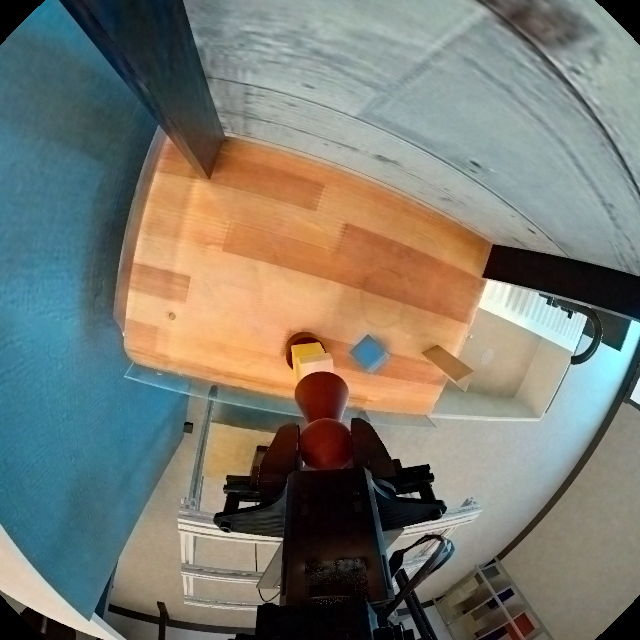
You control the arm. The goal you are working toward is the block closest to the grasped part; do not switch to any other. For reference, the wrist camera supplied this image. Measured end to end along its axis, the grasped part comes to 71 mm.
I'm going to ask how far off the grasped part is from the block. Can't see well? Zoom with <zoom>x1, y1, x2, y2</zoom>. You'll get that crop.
<zoom>220, 320, 400, 500</zoom>
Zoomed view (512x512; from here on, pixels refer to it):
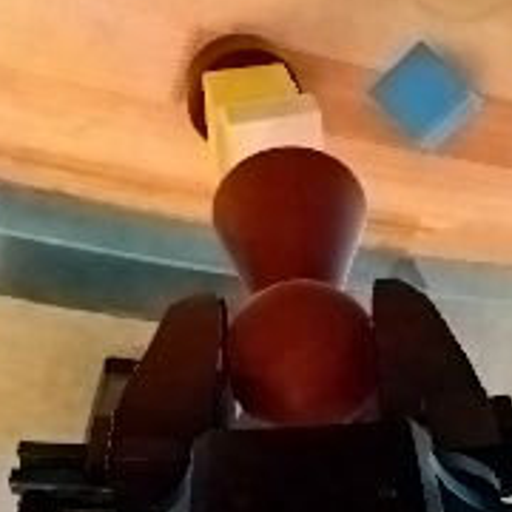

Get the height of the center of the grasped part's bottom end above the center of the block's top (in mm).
42.4

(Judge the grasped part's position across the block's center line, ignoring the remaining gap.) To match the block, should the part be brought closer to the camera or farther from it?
Farther

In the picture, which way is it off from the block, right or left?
left

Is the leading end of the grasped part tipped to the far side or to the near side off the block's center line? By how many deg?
4 degrees to the far side

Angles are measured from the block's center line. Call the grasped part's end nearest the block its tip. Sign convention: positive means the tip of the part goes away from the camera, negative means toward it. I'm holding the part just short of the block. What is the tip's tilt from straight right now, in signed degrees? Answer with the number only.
4

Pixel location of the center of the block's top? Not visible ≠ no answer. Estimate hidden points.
(278, 159)

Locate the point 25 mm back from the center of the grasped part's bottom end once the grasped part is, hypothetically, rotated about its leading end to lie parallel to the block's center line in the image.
(311, 269)

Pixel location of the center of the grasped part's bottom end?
(289, 211)

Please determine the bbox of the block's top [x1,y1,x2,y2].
[227, 110, 326, 205]

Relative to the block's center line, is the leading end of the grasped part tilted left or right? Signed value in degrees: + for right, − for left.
9

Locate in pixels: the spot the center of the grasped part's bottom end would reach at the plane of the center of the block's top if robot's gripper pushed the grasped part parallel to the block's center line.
(260, 136)

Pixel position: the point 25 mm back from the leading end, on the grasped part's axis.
(293, 269)
